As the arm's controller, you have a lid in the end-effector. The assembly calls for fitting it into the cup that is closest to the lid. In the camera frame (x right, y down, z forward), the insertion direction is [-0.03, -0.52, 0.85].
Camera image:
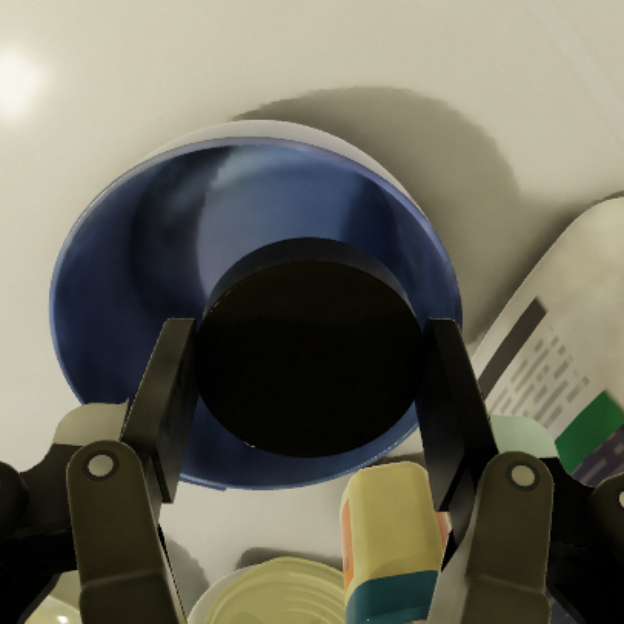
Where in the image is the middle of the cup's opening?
(250, 348)
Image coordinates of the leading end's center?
(308, 337)
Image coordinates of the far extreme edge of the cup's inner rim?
(248, 487)
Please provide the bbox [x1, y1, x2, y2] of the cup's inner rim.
[55, 145, 456, 486]
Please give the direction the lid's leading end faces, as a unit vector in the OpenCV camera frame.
[-0.04, -0.47, 0.88]
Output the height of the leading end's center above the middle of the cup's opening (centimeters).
0.63 cm
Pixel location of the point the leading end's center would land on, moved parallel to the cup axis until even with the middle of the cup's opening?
(307, 323)
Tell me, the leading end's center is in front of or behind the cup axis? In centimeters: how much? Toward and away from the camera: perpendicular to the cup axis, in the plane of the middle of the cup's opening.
in front, 0.84 cm
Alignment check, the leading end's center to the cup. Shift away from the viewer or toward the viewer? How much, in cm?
away, 0.84 cm
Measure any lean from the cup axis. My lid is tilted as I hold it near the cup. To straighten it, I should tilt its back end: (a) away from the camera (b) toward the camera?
a
